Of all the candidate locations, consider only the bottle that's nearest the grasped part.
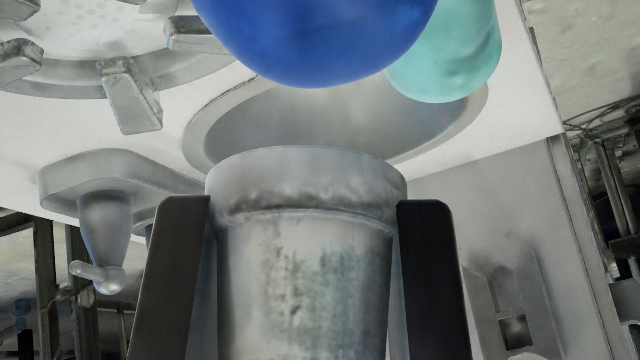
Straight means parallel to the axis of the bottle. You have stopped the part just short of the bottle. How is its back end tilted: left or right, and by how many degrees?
Left, 11°
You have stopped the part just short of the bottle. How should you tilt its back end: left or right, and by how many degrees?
Right, 11°
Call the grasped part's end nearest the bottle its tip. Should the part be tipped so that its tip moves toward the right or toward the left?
Its tip should move toward the left.
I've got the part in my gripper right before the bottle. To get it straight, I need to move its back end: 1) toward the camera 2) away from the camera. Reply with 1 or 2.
2
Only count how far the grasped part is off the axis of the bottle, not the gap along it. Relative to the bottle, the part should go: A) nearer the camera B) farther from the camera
B
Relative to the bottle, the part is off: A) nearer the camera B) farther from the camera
A
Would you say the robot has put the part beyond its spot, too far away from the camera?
No
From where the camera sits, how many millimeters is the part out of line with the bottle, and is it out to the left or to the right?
7 mm, to the left
